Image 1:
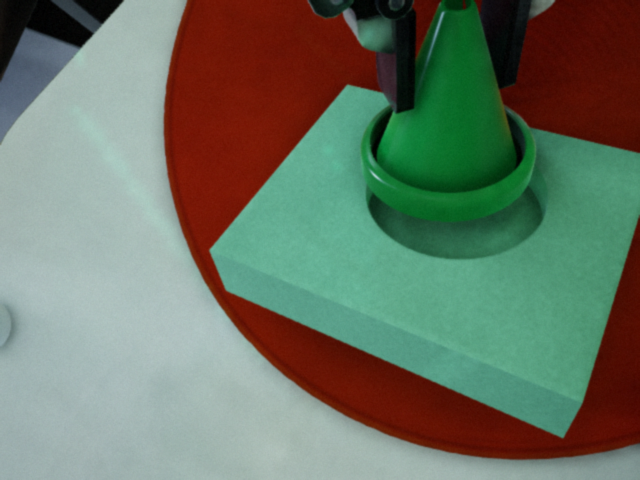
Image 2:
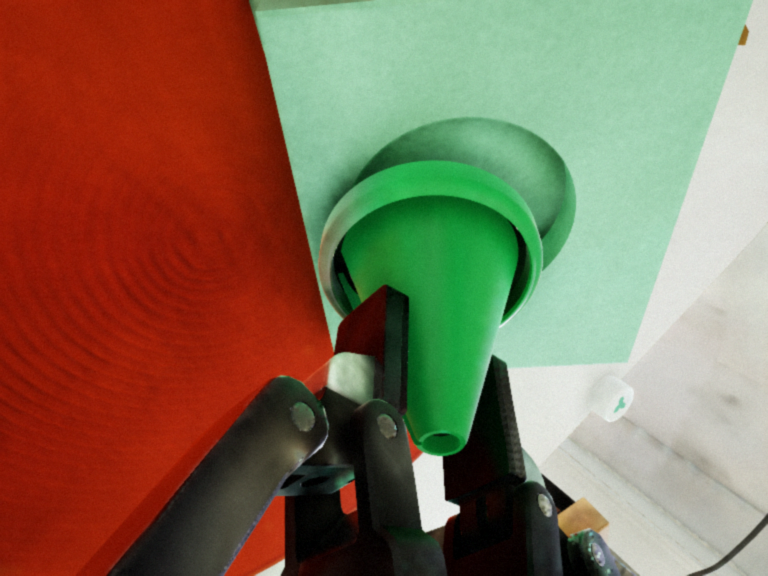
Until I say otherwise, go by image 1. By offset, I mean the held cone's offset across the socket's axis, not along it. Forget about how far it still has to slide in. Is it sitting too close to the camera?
No

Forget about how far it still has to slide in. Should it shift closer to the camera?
Yes

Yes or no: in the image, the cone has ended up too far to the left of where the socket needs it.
Yes
